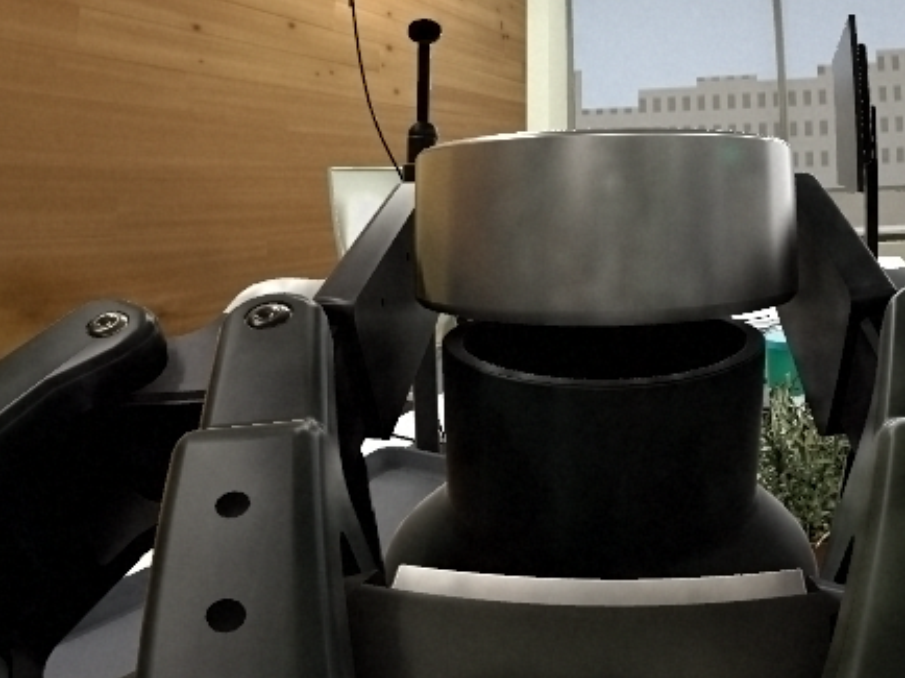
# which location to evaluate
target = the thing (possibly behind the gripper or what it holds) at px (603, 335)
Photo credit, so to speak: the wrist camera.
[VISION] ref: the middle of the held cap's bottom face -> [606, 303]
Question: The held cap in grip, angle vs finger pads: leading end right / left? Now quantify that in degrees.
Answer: 0.2 deg right

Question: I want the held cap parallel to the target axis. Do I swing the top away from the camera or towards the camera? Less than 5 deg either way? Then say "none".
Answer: towards

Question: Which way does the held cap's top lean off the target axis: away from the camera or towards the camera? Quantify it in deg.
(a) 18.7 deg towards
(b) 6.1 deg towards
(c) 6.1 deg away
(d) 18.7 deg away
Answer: c

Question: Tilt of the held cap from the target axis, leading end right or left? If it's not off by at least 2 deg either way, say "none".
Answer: none

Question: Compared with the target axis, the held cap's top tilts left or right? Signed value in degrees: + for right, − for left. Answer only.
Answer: -0.6

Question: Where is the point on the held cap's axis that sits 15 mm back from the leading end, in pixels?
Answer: [605, 204]

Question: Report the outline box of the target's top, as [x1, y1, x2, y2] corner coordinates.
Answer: [442, 304, 767, 386]

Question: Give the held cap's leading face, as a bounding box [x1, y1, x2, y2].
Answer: [415, 289, 797, 328]

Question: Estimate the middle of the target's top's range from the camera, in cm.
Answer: 10.3 cm

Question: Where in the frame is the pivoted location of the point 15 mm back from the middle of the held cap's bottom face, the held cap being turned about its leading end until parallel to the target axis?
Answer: [606, 204]

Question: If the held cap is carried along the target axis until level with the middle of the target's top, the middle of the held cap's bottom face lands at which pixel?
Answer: [606, 336]

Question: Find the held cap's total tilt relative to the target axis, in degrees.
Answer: 6.2
